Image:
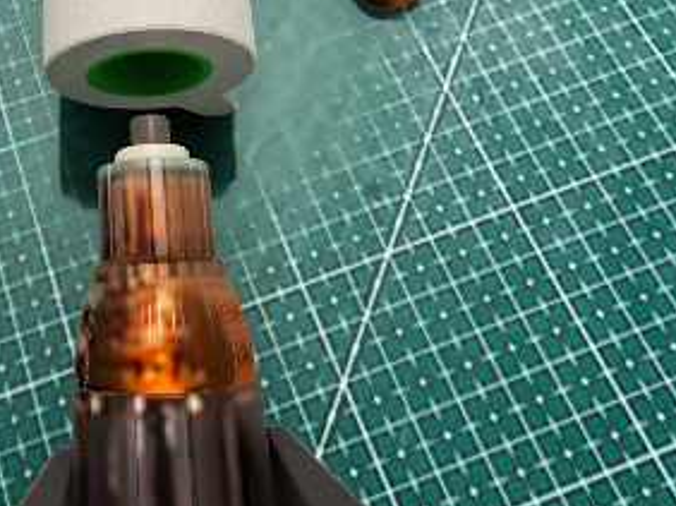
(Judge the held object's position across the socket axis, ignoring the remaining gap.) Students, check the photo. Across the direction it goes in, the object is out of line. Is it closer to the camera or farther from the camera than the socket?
Closer
